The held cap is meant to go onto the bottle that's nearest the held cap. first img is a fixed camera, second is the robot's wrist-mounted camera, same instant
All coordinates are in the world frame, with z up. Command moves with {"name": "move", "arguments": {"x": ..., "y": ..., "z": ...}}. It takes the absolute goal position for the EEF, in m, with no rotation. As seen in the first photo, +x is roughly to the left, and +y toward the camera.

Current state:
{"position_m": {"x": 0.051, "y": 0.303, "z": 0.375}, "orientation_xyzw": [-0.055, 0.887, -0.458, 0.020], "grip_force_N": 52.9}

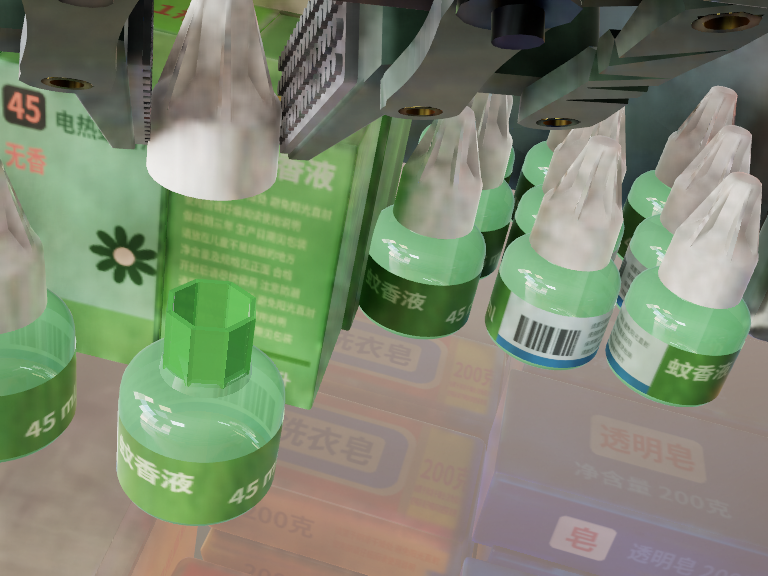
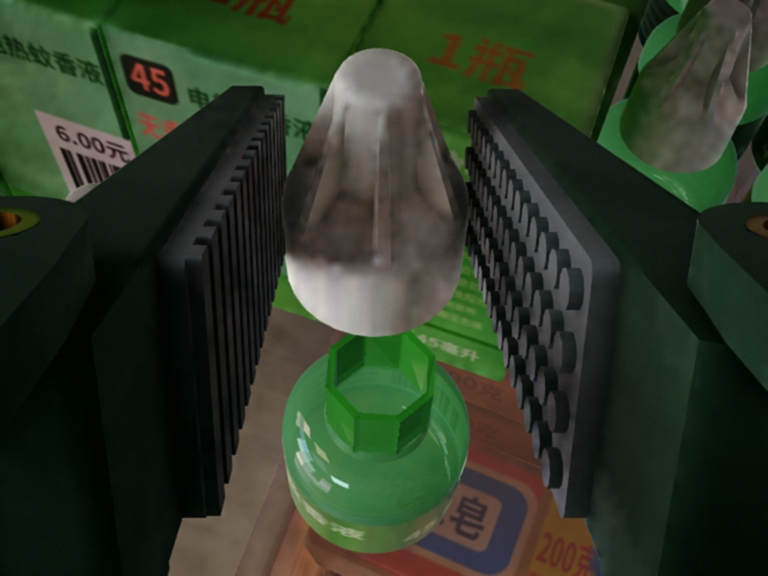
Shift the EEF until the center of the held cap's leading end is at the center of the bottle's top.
{"name": "move", "arguments": {"x": 0.048, "y": 0.305, "z": 0.342}}
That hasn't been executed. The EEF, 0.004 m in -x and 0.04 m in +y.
{"name": "move", "arguments": {"x": 0.047, "y": 0.343, "z": 0.375}}
